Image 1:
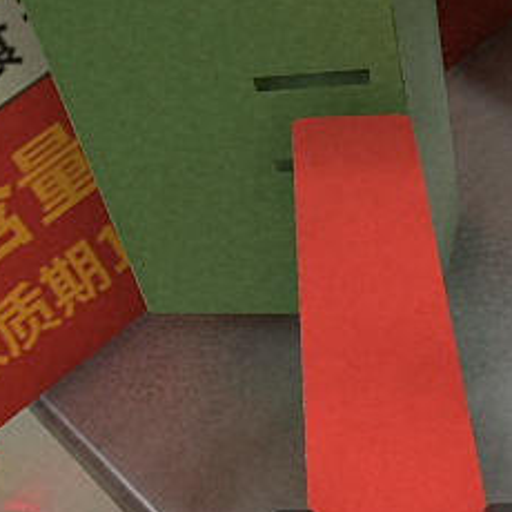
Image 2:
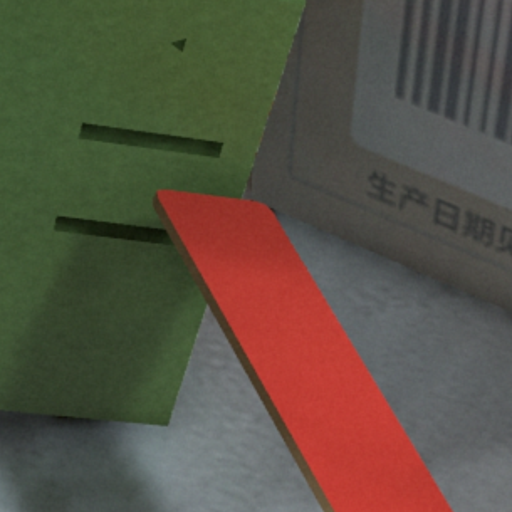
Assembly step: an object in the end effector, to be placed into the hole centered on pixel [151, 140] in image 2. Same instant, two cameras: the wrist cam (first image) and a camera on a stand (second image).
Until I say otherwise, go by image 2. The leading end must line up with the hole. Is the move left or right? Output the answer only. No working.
left

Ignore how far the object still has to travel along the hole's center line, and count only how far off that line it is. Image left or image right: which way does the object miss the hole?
Image right

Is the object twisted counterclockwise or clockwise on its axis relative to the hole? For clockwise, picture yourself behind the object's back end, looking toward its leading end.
clockwise

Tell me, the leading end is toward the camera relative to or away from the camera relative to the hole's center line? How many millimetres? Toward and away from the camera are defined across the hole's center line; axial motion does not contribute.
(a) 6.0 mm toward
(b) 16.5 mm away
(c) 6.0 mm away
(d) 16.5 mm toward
c

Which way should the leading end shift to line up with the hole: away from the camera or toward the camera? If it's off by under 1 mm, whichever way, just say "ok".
toward

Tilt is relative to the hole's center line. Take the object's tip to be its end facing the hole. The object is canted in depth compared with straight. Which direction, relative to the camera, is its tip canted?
Toward the camera

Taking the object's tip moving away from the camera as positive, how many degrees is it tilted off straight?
-8°

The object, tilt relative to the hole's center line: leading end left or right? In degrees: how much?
left, 13°

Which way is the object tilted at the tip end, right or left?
Left
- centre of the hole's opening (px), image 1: [310, 80]
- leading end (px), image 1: [350, 120]
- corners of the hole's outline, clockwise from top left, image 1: [252, 77], [368, 68], [371, 83], [256, 91]
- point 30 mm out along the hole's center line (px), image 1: [263, 188]
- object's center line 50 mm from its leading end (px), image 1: [376, 338]
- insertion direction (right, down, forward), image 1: [0.24, -0.73, 0.64]
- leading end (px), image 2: [208, 199]
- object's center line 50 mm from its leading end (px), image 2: [356, 455]
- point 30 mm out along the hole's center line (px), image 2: [178, 277]
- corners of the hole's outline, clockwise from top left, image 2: [82, 122], [223, 142], [218, 157], [78, 138]
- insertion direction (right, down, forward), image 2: [-0.22, -0.64, 0.74]
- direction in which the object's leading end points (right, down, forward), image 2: [-0.44, -0.67, 0.60]
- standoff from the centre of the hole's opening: 7.7 mm
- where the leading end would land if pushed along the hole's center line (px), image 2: [201, 166]
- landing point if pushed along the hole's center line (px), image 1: [360, 94]

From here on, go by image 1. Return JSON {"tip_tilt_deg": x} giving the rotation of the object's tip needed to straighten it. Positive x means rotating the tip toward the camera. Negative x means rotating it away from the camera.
{"tip_tilt_deg": 6}

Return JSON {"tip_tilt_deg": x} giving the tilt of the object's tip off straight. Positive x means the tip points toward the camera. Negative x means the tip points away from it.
{"tip_tilt_deg": -6}

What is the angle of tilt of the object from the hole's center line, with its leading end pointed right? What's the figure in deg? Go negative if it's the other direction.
-14

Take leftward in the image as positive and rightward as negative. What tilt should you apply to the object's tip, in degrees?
-14°
